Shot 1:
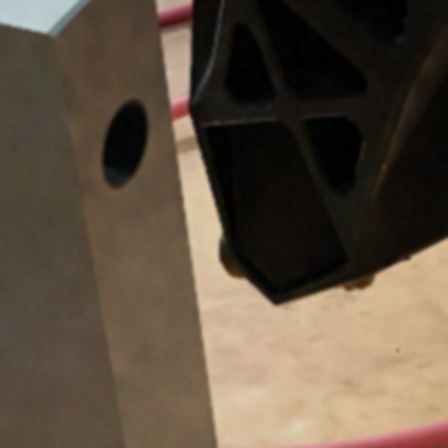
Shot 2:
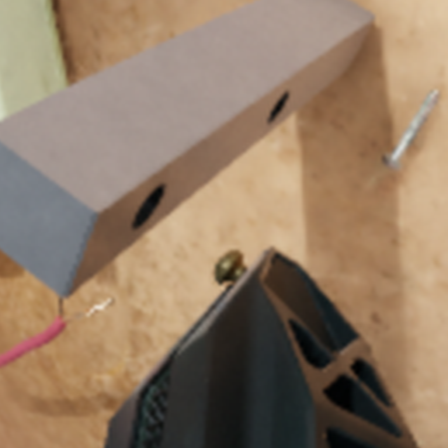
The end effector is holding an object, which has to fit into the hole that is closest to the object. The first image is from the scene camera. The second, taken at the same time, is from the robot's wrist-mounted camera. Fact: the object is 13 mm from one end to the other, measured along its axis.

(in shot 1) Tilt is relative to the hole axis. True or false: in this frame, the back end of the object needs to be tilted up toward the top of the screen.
False
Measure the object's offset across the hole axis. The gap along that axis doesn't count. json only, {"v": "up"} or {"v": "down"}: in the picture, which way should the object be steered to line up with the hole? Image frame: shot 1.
{"v": "up"}
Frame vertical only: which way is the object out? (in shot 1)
Toward the bottom
